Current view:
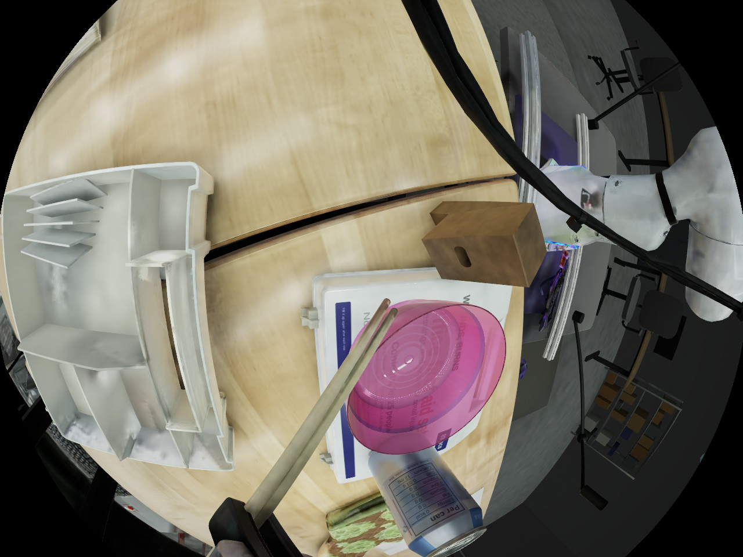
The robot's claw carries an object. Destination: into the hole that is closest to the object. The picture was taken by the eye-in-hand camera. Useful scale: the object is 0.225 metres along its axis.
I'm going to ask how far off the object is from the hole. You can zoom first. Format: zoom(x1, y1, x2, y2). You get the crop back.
zoom(290, 180, 520, 410)
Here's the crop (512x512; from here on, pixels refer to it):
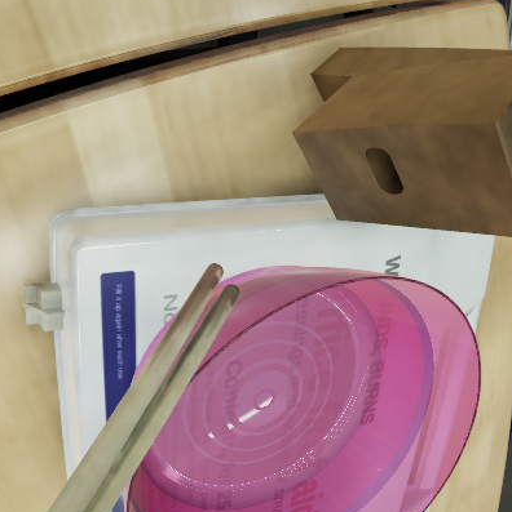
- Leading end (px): (226, 277)
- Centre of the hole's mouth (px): (384, 171)
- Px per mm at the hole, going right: 3.8
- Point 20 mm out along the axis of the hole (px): (342, 218)
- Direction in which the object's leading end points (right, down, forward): [0.49, -0.69, 0.54]
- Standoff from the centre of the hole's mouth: 5.23 cm
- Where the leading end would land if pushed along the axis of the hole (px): (357, 143)
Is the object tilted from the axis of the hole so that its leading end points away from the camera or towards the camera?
Away
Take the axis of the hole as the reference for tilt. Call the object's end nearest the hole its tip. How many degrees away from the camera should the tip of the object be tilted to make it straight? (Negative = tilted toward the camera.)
-10°
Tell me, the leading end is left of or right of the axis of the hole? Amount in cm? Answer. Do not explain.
1.02 cm left
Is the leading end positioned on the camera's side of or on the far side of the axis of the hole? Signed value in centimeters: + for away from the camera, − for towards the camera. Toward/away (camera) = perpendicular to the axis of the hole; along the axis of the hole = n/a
-0.07
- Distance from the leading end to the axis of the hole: 1.02 cm
